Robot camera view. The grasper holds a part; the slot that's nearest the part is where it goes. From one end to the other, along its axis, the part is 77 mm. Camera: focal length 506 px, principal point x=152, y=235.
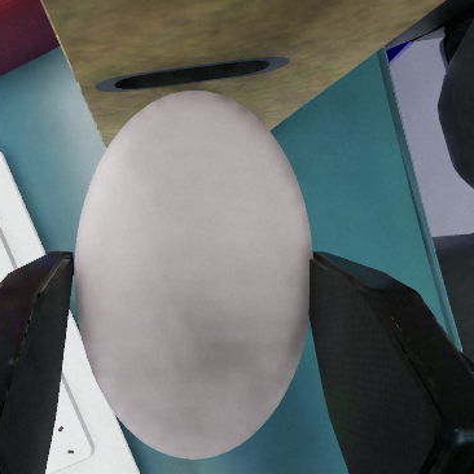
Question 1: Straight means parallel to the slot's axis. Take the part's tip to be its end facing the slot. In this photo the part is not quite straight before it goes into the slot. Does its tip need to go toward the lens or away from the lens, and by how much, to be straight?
Toward the lens, 6°
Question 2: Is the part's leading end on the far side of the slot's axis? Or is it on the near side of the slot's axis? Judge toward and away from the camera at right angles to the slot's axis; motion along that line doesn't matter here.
near side
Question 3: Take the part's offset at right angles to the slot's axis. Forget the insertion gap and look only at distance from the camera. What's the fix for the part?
Move it away from the camera.
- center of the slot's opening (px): x=192, y=75
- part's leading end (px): x=195, y=90
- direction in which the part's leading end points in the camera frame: [0.02, -1.00, 0.06]
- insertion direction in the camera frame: [-0.13, -0.99, -0.02]
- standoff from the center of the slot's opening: 6.5 mm
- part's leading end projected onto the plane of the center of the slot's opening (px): x=191, y=60
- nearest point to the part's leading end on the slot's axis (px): x=195, y=102
